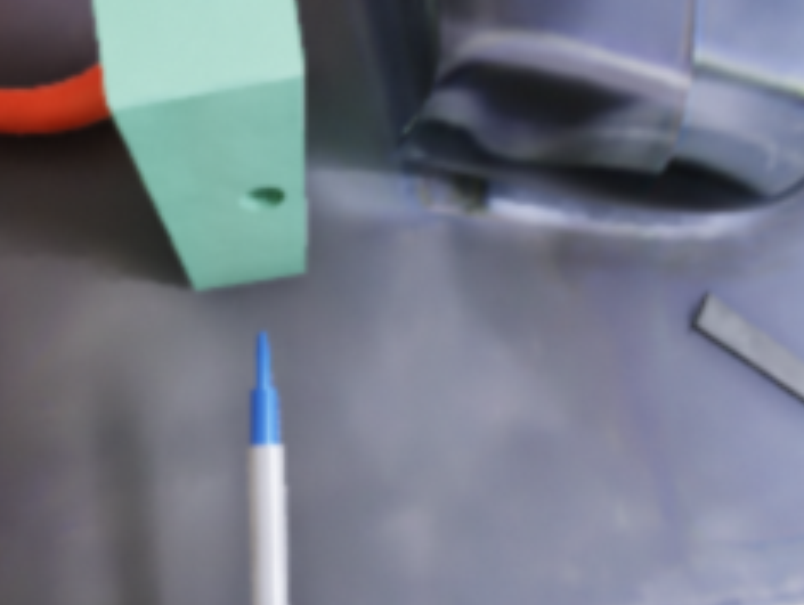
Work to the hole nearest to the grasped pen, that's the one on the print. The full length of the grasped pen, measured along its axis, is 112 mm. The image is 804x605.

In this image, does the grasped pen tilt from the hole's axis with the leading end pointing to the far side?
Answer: No
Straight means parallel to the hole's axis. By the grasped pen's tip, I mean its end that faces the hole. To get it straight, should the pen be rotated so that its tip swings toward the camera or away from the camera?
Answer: Away from the camera
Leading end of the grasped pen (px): (262, 332)
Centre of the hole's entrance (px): (262, 199)
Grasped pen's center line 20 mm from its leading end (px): (265, 458)
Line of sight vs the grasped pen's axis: 78°
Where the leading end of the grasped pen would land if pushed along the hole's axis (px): (243, 201)
